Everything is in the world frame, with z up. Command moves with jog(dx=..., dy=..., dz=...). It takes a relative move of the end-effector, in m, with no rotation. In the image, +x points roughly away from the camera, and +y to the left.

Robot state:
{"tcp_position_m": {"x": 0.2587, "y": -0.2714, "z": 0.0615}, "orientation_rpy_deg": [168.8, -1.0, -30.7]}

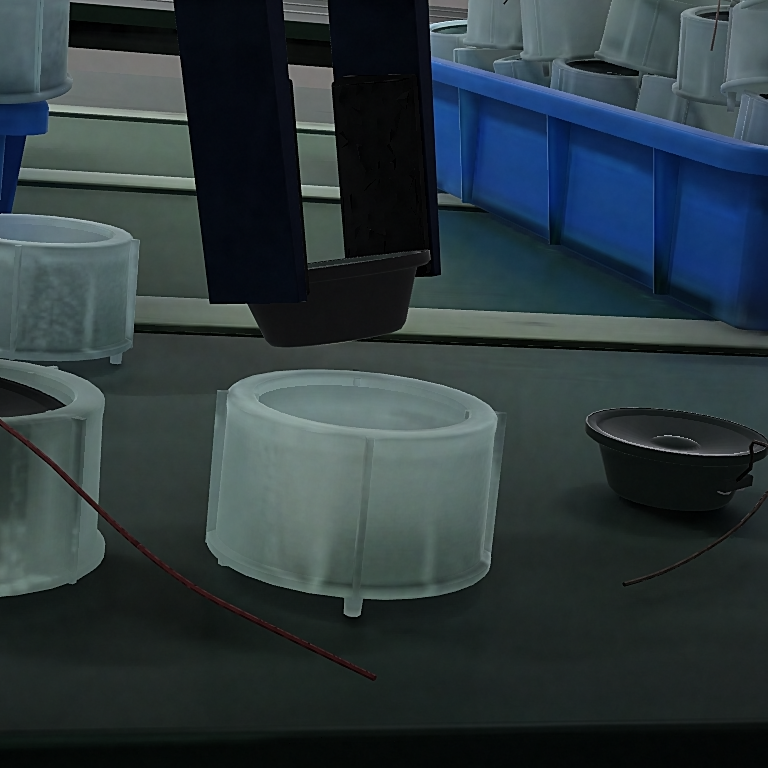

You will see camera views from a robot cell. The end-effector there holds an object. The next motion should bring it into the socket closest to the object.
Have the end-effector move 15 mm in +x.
jog(dx=0.0150, dy=0.0000, dz=0.0000)
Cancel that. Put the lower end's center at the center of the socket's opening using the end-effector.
jog(dx=-0.0347, dy=-0.0095, dz=-0.0060)
